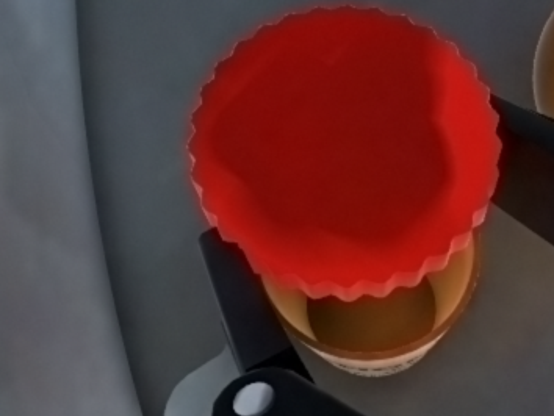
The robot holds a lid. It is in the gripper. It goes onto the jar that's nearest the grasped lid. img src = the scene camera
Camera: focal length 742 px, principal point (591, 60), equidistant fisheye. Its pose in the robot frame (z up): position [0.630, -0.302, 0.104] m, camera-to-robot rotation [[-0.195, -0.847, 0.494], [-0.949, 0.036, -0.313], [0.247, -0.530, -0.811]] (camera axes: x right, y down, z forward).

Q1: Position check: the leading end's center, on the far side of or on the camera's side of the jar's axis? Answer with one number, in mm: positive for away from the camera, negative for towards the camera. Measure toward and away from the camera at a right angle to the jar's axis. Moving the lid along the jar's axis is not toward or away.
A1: 7.4

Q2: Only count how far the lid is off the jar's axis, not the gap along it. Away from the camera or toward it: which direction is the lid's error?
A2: Away from the camera.

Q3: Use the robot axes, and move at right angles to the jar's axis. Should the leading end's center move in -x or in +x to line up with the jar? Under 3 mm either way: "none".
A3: -x

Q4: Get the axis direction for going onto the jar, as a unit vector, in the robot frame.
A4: [0.00, 0.00, -1.00]

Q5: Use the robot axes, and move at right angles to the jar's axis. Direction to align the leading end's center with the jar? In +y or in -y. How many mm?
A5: 2.0 mm -y

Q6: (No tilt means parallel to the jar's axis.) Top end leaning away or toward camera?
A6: away
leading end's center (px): (345, 153)
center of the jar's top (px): (364, 243)
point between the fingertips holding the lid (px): (358, 206)
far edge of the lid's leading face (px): (337, 29)
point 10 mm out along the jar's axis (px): (362, 226)
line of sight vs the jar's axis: 18°
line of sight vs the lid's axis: 27°
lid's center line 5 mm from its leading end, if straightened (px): (343, 140)
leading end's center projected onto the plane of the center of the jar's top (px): (351, 208)
